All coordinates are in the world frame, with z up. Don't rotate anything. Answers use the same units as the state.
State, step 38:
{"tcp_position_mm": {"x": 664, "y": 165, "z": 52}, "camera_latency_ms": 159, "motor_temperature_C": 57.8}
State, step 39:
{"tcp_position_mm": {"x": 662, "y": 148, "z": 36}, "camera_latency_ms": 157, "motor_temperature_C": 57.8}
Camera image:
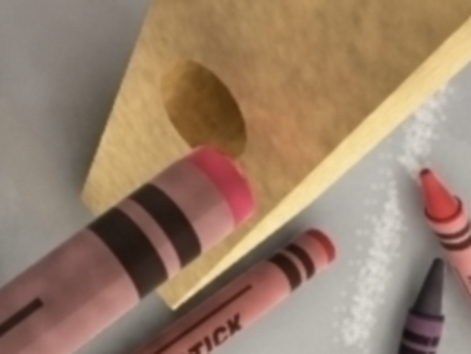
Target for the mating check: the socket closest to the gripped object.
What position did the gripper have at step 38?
{"x": 664, "y": 165, "z": 52}

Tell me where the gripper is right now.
{"x": 662, "y": 148, "z": 36}

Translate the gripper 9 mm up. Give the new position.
{"x": 662, "y": 148, "z": 45}
